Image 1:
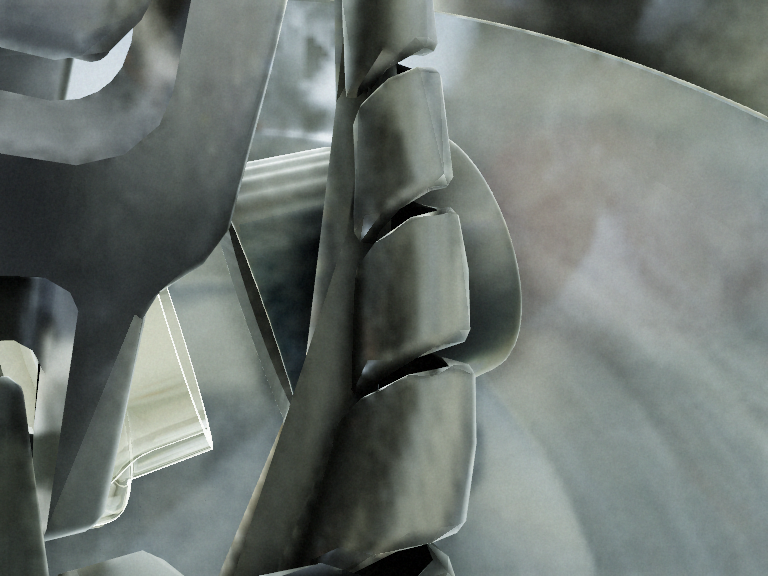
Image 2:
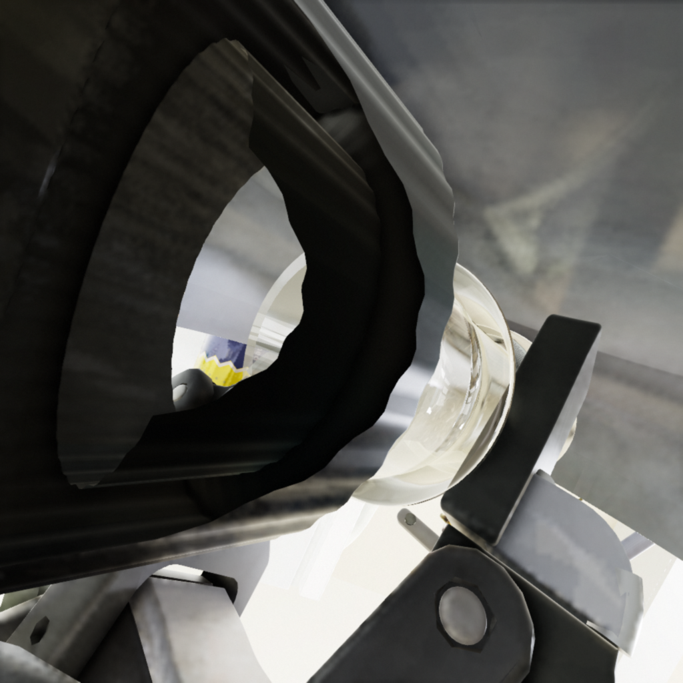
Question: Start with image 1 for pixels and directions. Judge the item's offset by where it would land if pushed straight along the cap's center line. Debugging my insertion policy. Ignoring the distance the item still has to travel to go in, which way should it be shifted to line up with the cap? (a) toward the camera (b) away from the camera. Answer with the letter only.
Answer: b
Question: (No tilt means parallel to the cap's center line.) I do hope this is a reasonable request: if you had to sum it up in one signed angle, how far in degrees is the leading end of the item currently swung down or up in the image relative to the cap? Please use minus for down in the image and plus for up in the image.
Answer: -2°
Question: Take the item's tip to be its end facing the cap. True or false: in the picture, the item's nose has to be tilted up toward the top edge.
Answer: True
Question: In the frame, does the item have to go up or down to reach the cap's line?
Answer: It has to go down in the frame.
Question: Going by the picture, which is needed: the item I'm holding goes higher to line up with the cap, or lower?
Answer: lower
